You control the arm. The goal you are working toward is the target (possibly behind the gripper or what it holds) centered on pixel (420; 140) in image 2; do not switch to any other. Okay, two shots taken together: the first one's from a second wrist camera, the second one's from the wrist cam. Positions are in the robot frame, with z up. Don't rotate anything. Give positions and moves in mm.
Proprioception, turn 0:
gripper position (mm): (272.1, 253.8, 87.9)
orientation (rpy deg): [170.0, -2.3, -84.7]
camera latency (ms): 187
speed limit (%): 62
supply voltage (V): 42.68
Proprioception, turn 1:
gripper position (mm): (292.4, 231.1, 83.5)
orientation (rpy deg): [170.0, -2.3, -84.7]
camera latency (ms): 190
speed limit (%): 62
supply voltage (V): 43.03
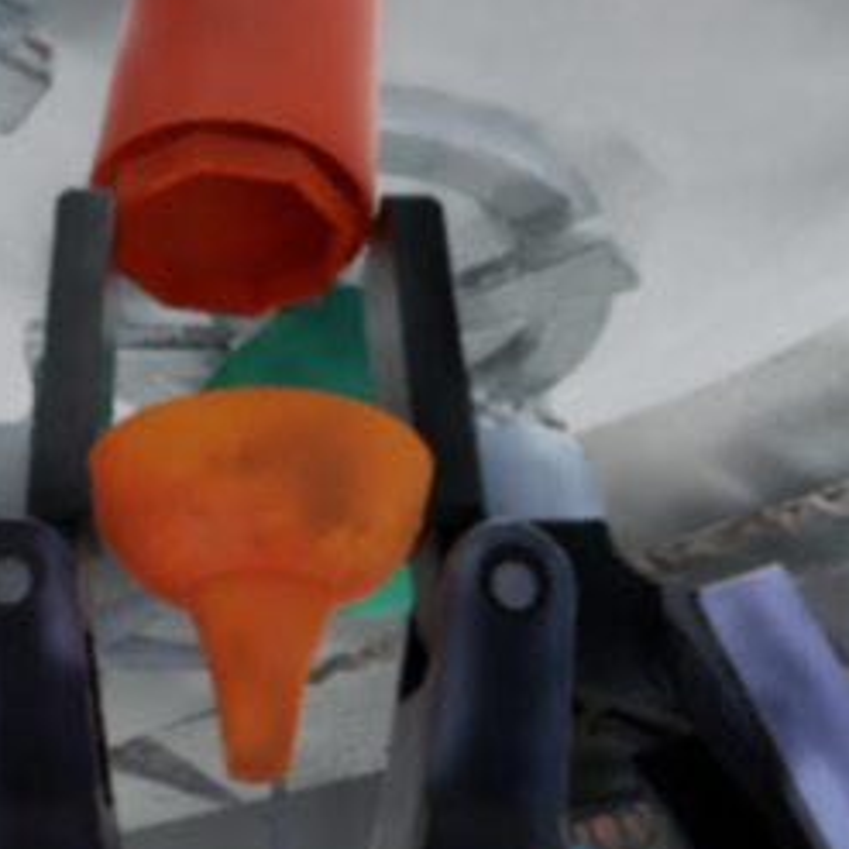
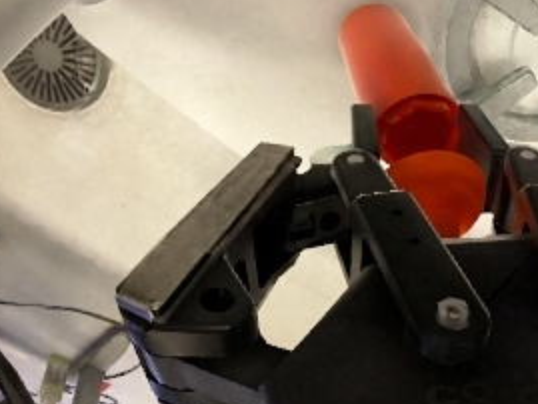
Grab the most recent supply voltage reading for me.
43.03 V
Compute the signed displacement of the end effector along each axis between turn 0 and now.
(20.3, -22.7, -4.4)
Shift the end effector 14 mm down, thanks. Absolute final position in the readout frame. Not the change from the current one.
(292.4, 231.1, 69.5)
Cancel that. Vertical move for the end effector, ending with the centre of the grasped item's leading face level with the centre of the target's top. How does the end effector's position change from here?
(0.0, 0.0, -28.6)
